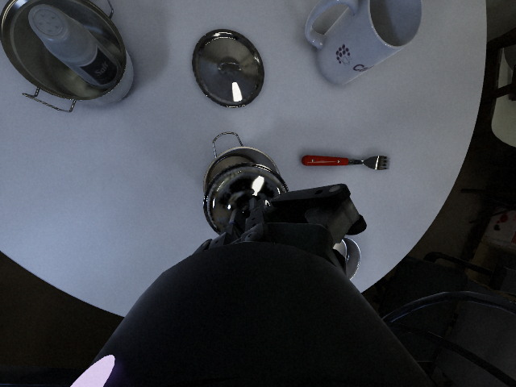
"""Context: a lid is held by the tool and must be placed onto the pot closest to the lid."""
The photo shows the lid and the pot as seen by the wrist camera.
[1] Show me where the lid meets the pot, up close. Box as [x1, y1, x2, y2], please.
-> [120, 100, 320, 300]
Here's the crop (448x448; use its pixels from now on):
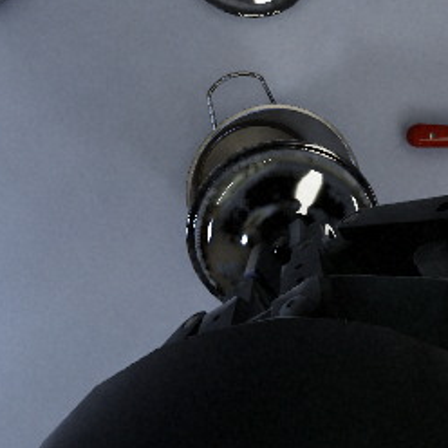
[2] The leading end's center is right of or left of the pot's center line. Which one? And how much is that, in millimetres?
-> 0 mm
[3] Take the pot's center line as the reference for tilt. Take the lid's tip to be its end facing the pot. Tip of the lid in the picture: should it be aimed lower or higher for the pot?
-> lower
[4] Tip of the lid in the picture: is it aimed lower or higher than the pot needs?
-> higher
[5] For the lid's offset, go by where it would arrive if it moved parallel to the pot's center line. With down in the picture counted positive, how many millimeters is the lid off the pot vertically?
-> 18 mm
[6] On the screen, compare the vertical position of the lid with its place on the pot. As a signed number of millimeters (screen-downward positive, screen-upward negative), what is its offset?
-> +18 mm
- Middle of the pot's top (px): (279, 195)
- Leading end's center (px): (286, 237)
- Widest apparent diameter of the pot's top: 180 px
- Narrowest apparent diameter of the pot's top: 175 px
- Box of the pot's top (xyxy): [185, 103, 362, 282]
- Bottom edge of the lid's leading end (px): (286, 320)
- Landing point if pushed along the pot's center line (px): (279, 230)
